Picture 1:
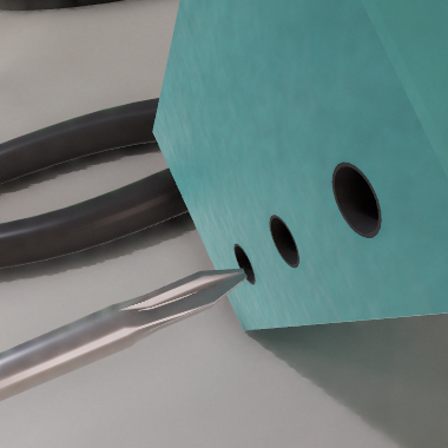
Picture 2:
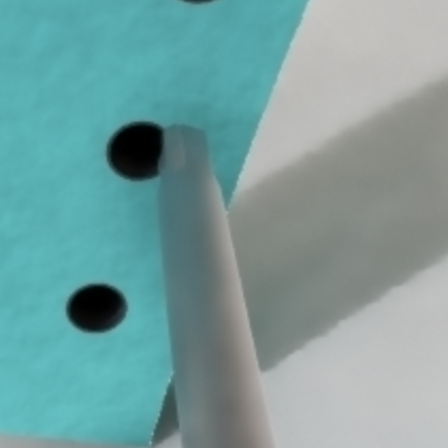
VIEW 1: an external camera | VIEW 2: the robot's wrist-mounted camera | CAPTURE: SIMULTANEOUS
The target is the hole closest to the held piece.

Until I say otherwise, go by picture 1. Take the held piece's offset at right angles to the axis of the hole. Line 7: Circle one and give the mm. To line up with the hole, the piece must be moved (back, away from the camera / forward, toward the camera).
Back, away from the camera, 7.1 mm

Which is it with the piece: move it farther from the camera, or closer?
Move it farther from the camera, 7.1 mm.

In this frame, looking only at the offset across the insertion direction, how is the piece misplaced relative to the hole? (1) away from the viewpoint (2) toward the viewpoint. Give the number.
2

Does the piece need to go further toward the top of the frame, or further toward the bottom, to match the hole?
Further toward the top
